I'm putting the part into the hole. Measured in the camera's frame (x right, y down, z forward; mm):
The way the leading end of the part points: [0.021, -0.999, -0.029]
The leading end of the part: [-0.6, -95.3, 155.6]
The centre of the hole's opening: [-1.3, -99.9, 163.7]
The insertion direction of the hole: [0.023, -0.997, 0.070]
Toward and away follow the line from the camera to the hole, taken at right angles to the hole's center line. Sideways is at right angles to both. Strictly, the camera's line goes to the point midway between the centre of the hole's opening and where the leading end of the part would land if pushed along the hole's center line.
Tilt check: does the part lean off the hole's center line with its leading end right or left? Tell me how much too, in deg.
0°
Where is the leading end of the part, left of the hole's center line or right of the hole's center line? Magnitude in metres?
right, 0.0007 m
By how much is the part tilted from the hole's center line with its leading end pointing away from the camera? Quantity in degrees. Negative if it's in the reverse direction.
-6
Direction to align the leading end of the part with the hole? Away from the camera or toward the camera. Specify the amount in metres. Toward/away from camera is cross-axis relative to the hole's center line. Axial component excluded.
away, 0.0077 m
